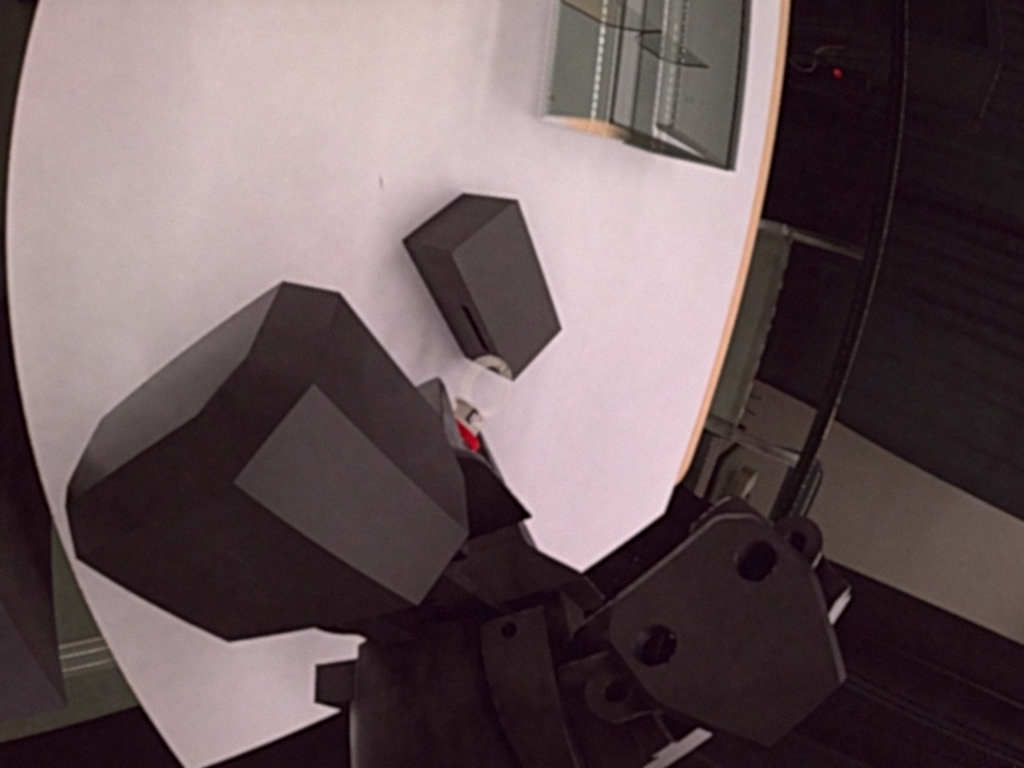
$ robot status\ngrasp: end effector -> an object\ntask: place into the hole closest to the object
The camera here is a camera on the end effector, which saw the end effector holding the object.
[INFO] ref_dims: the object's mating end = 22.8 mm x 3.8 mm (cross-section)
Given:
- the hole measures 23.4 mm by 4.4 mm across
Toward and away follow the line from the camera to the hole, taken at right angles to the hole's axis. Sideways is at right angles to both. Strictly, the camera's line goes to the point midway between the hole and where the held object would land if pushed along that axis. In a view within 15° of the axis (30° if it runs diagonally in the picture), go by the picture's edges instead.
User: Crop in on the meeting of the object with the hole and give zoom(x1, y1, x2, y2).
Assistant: zoom(400, 280, 600, 480)
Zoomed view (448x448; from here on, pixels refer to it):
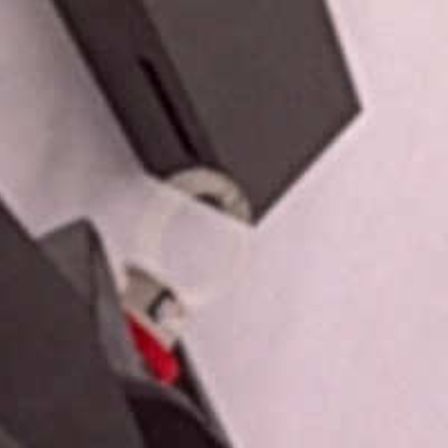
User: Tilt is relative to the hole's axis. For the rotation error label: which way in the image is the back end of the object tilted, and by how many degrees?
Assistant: Right, 5°
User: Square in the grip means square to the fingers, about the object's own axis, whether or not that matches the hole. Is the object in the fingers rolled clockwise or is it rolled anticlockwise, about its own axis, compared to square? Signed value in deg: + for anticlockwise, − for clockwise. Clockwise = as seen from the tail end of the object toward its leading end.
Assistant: +1
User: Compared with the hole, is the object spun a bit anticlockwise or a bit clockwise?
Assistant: anticlockwise
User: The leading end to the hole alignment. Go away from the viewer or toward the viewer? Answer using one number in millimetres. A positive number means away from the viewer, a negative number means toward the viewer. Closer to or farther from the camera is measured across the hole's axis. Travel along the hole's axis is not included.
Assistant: -2.5
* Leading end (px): (235, 190)
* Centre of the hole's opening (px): (169, 110)
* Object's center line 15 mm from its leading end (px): (181, 258)
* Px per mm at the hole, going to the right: 6.1
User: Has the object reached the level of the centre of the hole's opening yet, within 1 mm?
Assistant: Yes
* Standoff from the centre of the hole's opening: 0.8 mm
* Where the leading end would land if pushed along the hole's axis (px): (239, 187)
